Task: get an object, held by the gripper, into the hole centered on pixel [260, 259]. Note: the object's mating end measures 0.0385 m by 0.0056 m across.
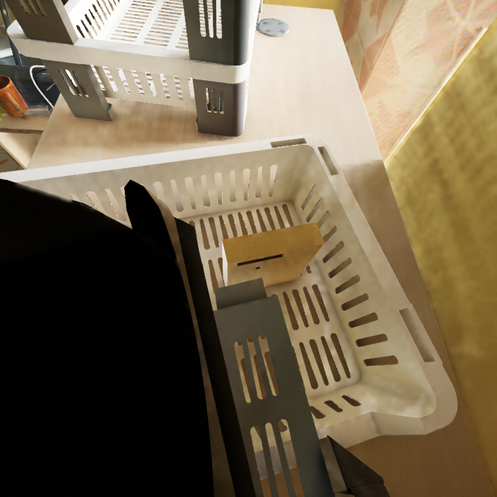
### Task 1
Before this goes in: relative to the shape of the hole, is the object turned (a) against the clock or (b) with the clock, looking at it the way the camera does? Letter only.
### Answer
a
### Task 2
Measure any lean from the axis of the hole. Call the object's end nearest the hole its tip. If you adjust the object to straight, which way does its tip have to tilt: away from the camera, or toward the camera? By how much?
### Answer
Toward the camera, 3 degrees
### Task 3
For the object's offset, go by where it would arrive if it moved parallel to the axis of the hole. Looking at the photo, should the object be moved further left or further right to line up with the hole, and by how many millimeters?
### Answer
Further right, 22.4 mm
